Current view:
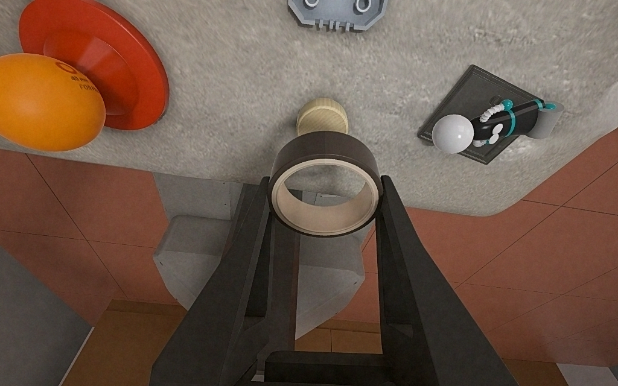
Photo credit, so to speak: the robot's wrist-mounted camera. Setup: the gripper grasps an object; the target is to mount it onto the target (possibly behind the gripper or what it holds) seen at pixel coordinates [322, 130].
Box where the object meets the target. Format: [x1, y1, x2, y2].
[210, 30, 430, 250]
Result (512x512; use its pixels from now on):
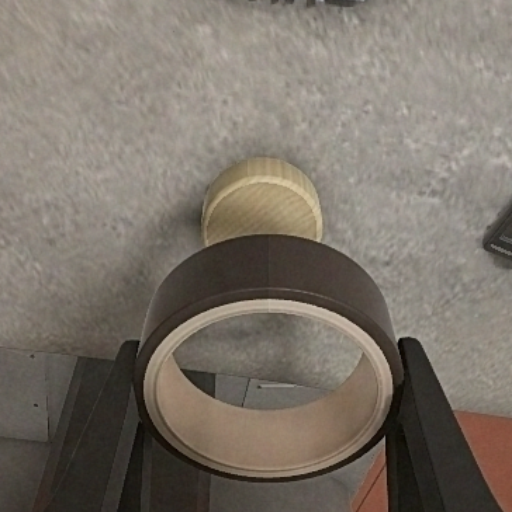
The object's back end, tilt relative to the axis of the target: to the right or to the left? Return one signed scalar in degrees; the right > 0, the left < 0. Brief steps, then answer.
Leading end at [266, 341]
10 mm back along its center line: [266, 374]
If it were straight, that would be at [267, 375]
The difference has a component of 1.2 px to the left
At about 5.3 px/mm, that's 1.2 / 5.3 = 0.2 mm
Its back end leans asin(0.2 / 10) = 1° that way, so its leading end points to the right
Answer: -1
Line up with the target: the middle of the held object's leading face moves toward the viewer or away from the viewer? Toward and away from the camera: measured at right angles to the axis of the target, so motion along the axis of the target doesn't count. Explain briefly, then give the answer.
Leading end at [266, 341], target at [261, 234]
Gap along the axis ≈ 48.7 mm
Pushed straight on, it lands at [261, 219]
Its miss has a component of 15.2 px toward the viewer
Scale that way ≈ 3.4 px/mm
Offset = 15.2 / 3.4 = 4.5 mm
Answer: Away
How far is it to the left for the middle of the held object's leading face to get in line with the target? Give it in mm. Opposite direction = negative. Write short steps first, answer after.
Leading end at [266, 341], target at [261, 234]
Gap along the axis ≈ 48.7 mm
Pushed straight on, it lands at [261, 219]
Its miss has a component of 0.6 px to the right
Scale that way ≈ 3.83 px/mm
Offset = 0.6 / 3.83 = 0.2 mm
Answer: 0.2
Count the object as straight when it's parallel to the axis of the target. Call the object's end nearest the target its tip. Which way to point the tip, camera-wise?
Toward the camera.
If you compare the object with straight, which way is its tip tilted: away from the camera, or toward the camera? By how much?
Away from the camera, 2 degrees
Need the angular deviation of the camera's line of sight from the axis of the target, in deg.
31°
